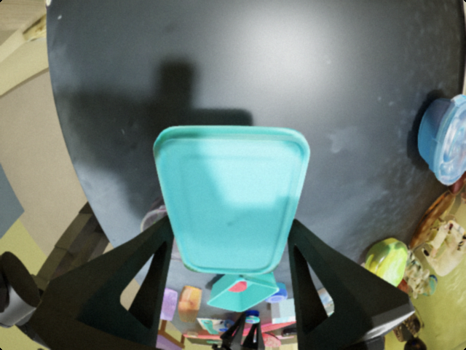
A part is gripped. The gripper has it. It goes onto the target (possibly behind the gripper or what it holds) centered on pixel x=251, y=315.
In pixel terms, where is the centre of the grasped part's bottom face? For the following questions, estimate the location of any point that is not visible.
[251, 318]
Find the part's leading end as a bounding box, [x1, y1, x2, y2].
[243, 315, 259, 321]
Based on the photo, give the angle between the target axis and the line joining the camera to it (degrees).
71 degrees
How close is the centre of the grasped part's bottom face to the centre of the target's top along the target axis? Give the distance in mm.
Hard to tell from this far: probably 0 to 23 mm. A closer look would settle it.
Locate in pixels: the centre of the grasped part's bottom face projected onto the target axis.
[251, 318]
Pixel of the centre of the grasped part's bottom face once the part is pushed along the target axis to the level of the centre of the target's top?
[251, 315]
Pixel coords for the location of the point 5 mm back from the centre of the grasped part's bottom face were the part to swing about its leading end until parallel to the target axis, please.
[251, 320]
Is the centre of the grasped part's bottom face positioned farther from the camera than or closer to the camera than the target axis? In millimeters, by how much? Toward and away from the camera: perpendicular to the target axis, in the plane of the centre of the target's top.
Can't tell exactly from this view: somewhere between 15.0 mm closer and 15.0 mm farther. I'd look again from closer, or from another side.
